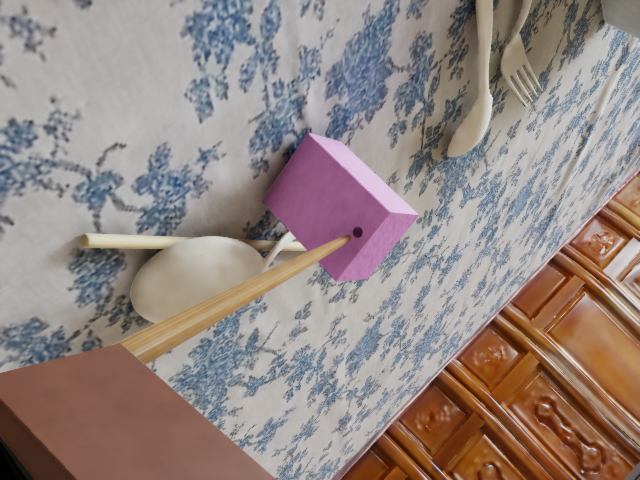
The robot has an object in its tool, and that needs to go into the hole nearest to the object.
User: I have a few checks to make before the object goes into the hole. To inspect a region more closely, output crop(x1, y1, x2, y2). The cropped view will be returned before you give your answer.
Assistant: crop(300, 170, 400, 270)
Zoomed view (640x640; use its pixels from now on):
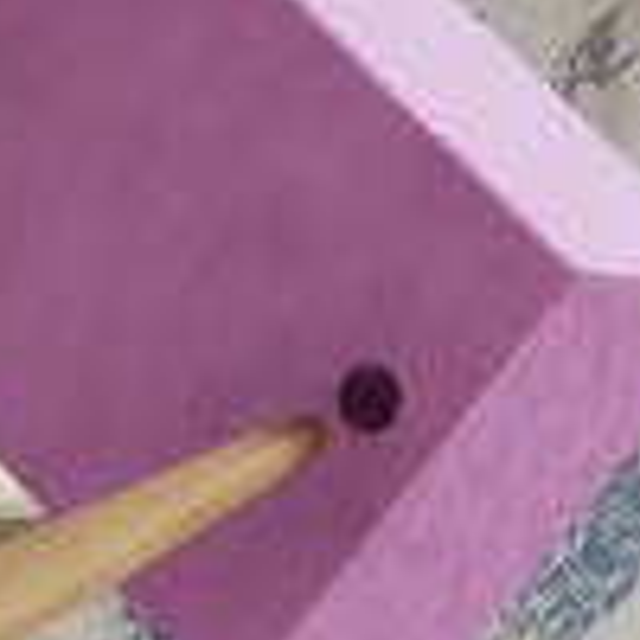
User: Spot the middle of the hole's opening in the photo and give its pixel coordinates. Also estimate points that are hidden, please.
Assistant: x=369, y=399
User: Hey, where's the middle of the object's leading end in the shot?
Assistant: x=312, y=431
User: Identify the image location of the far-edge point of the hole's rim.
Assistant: x=337, y=398
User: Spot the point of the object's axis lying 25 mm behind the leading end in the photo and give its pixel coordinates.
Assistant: x=207, y=488
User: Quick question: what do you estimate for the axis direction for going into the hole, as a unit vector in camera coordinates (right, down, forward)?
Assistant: [0.54, 0.01, 0.84]
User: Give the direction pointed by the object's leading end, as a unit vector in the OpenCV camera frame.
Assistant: [0.32, -0.15, 0.94]
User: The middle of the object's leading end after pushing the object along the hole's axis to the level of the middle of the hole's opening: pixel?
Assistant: x=322, y=431
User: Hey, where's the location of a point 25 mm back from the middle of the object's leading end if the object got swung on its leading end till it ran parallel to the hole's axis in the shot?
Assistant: x=122, y=427
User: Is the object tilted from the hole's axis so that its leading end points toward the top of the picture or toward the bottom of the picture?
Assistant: up
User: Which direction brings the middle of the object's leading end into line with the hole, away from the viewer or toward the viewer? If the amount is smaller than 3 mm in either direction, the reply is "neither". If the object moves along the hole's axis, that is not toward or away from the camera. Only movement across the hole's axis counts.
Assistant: toward
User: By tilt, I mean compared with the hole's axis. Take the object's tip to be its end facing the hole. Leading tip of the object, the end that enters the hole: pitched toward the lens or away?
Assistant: Away
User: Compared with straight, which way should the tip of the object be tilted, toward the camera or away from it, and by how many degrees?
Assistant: Toward the camera, 14°
